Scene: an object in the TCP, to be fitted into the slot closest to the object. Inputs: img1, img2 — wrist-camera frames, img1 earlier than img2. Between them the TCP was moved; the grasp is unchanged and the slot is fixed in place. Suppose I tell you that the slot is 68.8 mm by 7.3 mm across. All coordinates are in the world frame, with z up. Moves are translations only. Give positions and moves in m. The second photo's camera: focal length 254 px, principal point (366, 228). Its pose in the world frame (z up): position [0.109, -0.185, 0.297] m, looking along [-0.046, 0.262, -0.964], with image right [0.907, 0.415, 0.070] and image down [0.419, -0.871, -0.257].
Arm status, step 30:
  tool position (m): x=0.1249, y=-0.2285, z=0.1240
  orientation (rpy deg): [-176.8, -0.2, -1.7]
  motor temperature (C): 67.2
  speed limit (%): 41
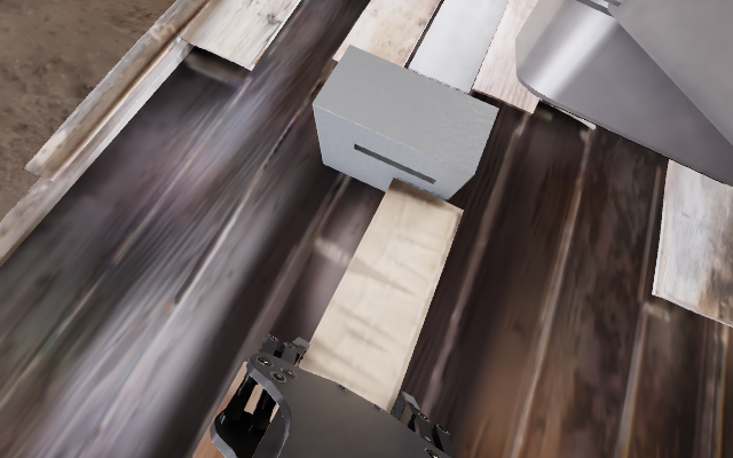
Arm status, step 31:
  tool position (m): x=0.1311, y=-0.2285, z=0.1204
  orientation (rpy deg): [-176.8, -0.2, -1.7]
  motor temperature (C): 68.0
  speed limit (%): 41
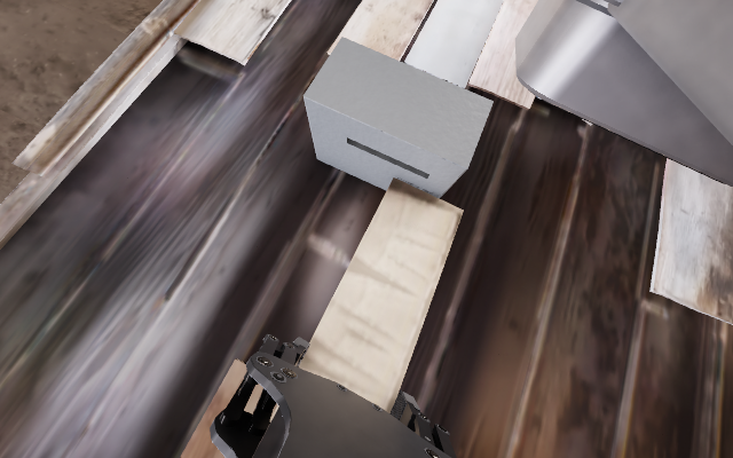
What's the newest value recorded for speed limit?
41%
